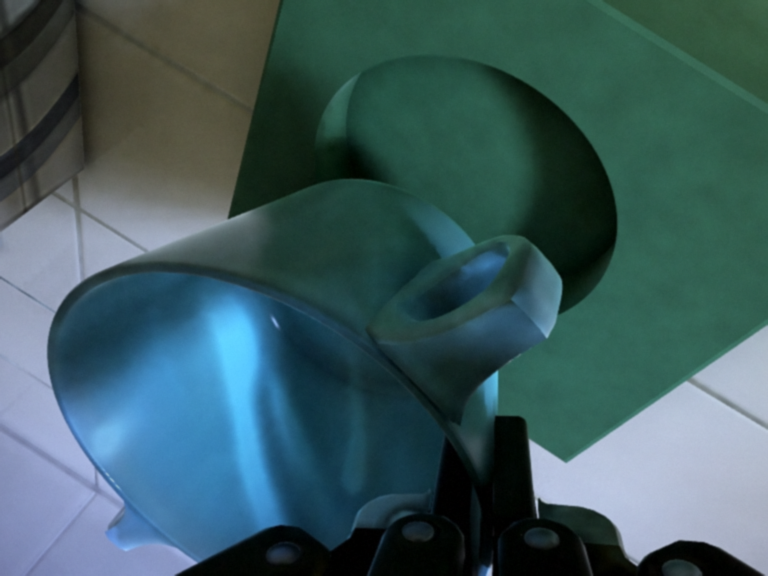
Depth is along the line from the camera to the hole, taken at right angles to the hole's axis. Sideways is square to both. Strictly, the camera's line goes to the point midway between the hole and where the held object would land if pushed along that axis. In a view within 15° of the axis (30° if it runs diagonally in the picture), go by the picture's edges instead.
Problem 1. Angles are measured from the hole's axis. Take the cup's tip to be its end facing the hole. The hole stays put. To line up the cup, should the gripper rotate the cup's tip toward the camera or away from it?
Rotate the tip 9° toward the camera.
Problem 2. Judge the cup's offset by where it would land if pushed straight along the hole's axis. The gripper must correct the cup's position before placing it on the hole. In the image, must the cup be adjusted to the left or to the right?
To the right
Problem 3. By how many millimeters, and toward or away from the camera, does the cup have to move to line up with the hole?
29.8 mm toward the camera.
